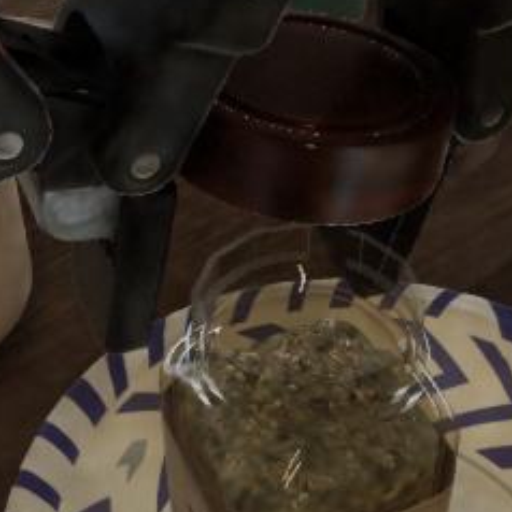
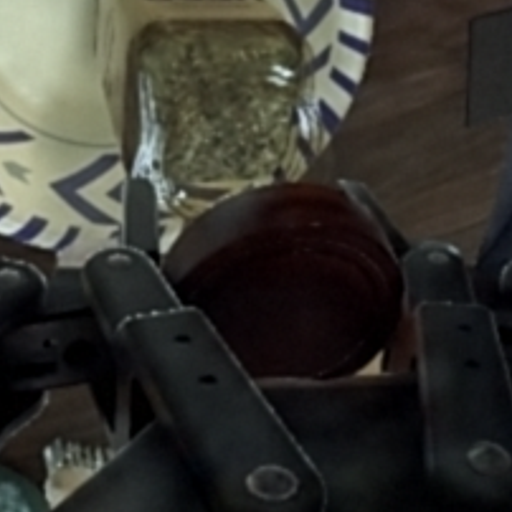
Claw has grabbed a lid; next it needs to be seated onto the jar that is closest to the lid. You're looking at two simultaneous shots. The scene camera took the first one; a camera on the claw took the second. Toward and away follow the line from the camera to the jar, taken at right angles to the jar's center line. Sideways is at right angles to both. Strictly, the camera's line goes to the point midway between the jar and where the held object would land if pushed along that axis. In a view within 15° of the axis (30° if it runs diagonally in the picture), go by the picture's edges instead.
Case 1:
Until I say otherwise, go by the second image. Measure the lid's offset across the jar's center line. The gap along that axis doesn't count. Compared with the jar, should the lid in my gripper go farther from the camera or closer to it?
It should go closer to the camera.
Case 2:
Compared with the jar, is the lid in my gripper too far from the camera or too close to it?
It's too far from the camera.
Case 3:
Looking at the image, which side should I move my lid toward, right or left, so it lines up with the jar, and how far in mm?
Right, 5 mm
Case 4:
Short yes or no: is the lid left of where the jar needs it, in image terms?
Yes
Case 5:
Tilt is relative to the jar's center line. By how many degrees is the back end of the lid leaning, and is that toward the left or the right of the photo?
7.9°, toward the left.
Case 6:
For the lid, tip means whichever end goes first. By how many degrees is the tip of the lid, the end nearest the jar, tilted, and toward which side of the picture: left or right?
7.9° to the right
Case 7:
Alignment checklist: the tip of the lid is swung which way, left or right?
right
